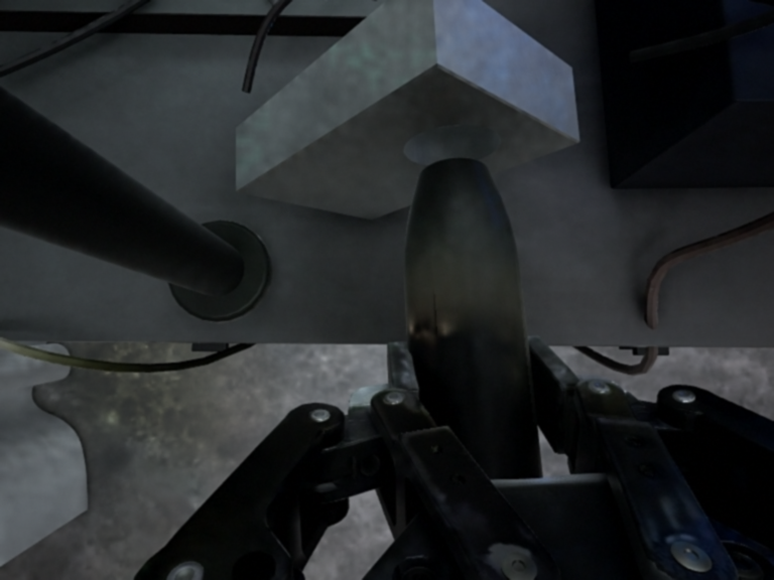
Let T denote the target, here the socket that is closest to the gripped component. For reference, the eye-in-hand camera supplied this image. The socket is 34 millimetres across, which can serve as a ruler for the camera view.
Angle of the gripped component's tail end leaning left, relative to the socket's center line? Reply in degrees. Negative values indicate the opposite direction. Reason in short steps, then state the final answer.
Leading end at (453, 171)
50 mm back along its center line: (463, 310)
If it were straight, that would be at (462, 311)
The difference has a component of 1.5 px right
At about 3.0 px/mm, that's 1.5 / 3.0 = 0.5 mm
Its tail end leans asin(0.5 / 50) = 1° that way, so its leading end points left
Answer: -1
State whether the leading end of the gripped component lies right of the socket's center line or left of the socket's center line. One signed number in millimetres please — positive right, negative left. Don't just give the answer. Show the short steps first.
Leading end at (453, 171), socket at (451, 147)
Gap along the axis ≈ 8.2 mm
Pushed straight in, it lands at (451, 149)
Its miss has a component of 0.3 px left
Scale that way ≈ 2.85 px/mm
Offset = 0.3 / 2.85 = 0.1 mm
Answer: -0.1
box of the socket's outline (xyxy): [403, 124, 500, 166]
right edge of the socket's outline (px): (500, 142)
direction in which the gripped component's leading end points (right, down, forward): [-0.04, -0.97, 0.22]
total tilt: 5°
